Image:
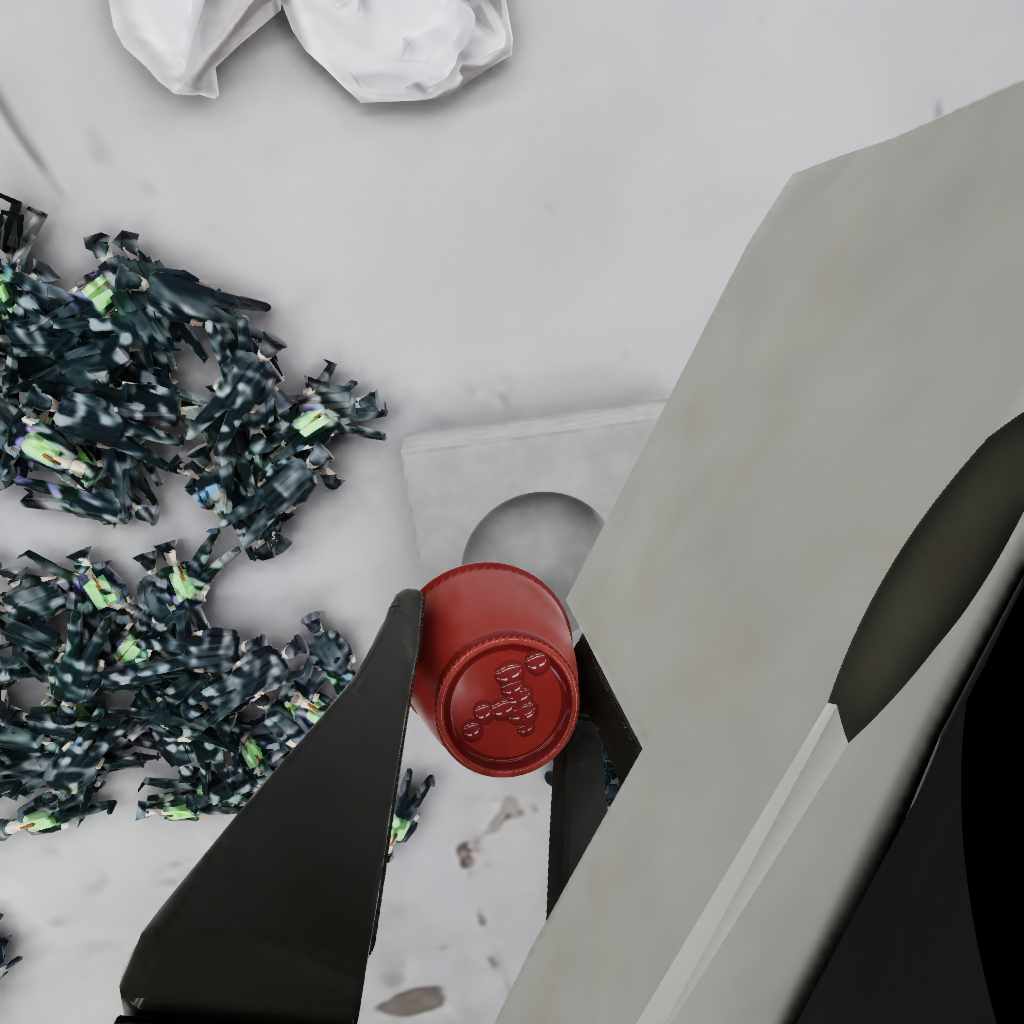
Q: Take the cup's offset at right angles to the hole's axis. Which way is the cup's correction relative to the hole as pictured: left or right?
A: Right

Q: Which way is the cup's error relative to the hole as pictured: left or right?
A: Left

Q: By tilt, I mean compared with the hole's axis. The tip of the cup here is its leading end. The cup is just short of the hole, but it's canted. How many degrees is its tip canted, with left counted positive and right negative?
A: +6°

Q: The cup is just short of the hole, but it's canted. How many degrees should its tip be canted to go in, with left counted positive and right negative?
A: -6°

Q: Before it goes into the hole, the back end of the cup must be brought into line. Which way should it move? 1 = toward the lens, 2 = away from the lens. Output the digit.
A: 2

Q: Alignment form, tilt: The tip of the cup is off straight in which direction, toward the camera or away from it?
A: The tip is off straight by 9° away from the camera.

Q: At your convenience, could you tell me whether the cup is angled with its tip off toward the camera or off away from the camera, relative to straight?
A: Away
